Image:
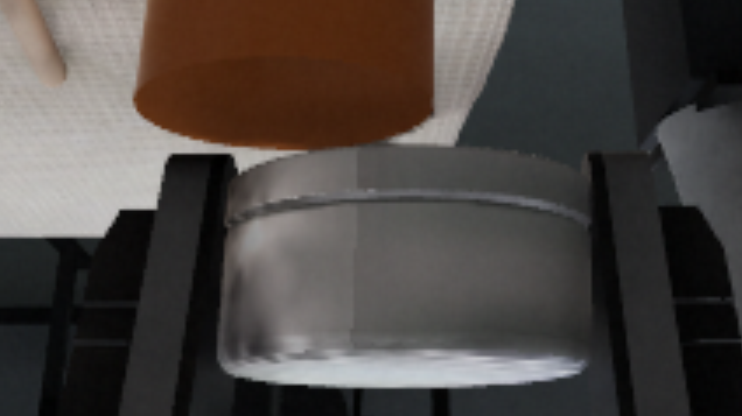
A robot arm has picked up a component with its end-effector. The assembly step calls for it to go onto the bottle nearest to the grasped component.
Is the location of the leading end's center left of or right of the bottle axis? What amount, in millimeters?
Right, 14.3 mm

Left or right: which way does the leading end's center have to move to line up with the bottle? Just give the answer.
Left

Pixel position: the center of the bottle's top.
(285, 108)

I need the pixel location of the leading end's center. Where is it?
(409, 190)

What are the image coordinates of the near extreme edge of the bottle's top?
(278, 56)

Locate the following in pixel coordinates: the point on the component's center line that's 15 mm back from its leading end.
(409, 331)

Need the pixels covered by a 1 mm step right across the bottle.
8.8

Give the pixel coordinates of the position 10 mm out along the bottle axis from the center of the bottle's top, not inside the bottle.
(281, 196)

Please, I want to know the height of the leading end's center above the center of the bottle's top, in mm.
8.7 mm

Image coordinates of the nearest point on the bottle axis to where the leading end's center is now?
(282, 184)

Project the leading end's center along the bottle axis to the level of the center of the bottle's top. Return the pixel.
(408, 115)

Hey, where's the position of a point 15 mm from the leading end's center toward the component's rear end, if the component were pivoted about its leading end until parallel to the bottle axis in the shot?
(411, 331)

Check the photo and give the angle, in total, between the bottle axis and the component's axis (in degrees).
2 degrees
